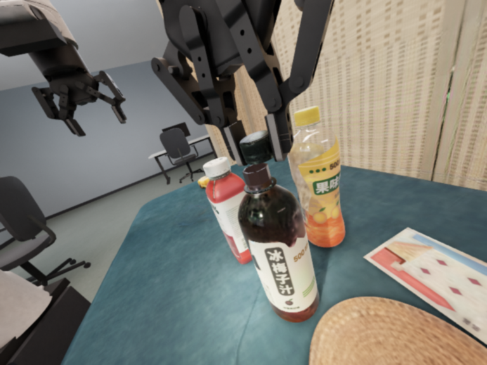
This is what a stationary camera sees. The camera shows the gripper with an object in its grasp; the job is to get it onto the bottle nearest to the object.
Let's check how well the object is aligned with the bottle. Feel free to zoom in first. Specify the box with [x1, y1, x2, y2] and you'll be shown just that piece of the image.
[200, 100, 300, 200]
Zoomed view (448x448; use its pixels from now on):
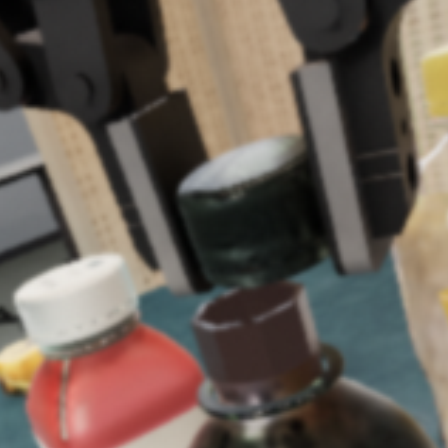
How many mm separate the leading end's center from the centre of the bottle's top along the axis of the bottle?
8.3 mm
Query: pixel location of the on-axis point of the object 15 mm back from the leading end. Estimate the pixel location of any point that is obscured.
(252, 180)
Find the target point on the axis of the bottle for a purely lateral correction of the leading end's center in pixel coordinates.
(235, 264)
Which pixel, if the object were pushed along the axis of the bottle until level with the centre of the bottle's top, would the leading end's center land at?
(285, 290)
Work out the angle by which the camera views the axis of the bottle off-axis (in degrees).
71°
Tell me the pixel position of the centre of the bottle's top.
(246, 302)
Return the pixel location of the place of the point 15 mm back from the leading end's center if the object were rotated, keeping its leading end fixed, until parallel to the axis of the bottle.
(254, 177)
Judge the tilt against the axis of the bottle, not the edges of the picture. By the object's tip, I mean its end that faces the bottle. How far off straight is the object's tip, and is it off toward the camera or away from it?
6°, away from the camera
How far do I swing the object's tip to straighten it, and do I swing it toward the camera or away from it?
6°, toward the camera
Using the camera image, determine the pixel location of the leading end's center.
(275, 251)
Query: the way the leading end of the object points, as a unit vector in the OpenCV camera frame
[0.34, 0.81, 0.48]
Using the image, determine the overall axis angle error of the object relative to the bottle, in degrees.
7°
